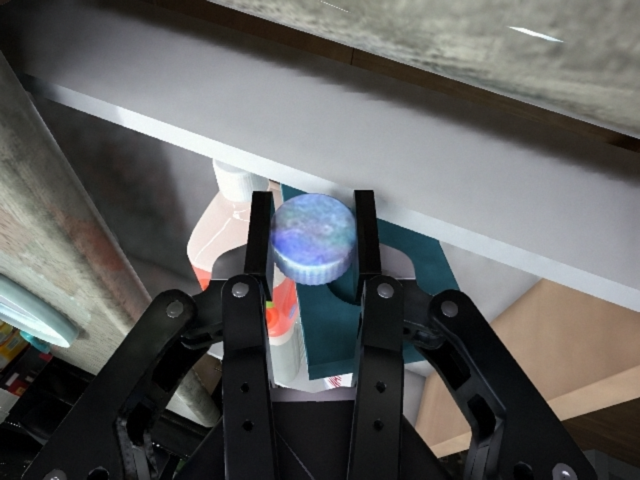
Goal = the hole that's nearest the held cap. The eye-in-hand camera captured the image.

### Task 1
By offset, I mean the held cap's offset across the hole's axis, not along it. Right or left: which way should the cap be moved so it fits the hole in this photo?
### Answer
right
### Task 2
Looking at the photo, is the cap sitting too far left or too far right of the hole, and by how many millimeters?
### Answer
Too far left, 20.8 mm
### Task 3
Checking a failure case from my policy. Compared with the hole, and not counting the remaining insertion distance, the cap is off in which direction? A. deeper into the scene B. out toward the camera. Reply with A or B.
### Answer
B
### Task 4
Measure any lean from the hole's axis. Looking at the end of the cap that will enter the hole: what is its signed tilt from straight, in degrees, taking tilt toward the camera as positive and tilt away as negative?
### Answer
-7°
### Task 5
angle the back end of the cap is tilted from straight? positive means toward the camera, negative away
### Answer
+7°
